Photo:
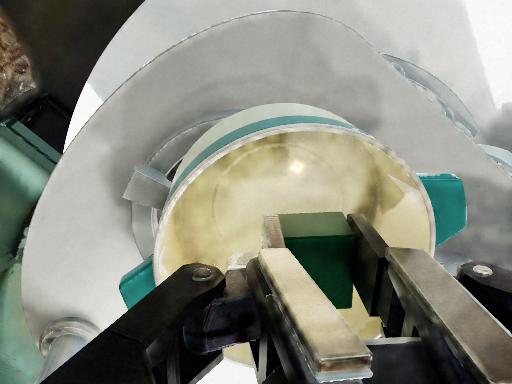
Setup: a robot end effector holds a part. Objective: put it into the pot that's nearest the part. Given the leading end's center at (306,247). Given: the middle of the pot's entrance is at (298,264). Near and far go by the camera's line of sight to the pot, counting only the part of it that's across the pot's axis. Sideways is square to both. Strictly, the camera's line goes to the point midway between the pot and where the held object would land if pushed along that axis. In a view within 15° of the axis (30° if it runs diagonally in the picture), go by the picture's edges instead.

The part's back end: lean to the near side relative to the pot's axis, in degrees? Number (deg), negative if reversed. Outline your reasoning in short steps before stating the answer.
Leading end at (306,247)
20 mm back along its center line: (314,272)
If it were straight, that would be at (317,274)
The difference has a component of 3.2 px to the near side
At about 2.13 px/mm, that's 3.2 / 2.13 = 1.5 mm
Its back end leans asin(1.5 / 20) = 4° that way, so its leading end points to the far side
Final answer: 4

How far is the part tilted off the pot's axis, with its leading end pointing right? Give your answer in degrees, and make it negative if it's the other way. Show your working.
Leading end at (306,247)
20 mm back along its center line: (314,272)
If it were straight, that would be at (317,274)
The difference has a component of 1.9 px left
At about 2.63 px/mm, that's 1.9 / 2.63 = 0.7 mm
Its back end leans asin(0.7 / 20) = 2° that way, so its leading end points right
Final answer: 2

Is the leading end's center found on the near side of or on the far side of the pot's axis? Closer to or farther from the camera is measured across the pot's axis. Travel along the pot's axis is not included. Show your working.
Leading end at (306,247), pot at (298,264)
Gap along the axis ≈ 2.8 mm
Pushed straight in, it lands at (304,243)
Its miss has a component of 17.2 px to the near side
Scale that way ≈ 1.92 px/mm
Offset = 17.2 / 1.92 = 9.0 mm
Final answer: near side

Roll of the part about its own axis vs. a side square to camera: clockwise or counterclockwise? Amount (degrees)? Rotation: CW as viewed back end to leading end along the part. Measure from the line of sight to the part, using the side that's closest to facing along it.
clockwise, 17 degrees

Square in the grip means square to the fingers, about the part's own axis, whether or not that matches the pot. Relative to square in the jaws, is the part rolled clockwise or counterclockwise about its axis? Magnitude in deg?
counterclockwise, 3 degrees

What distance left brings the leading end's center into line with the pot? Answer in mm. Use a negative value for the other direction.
5.7

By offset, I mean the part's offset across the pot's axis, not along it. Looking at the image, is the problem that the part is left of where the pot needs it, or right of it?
It's right of it.

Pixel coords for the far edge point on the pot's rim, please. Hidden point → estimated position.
(335,357)

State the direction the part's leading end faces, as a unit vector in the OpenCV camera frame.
[-0.05, -0.36, 0.93]

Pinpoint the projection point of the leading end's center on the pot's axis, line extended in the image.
(299,268)

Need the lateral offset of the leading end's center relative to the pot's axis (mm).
10.6 mm
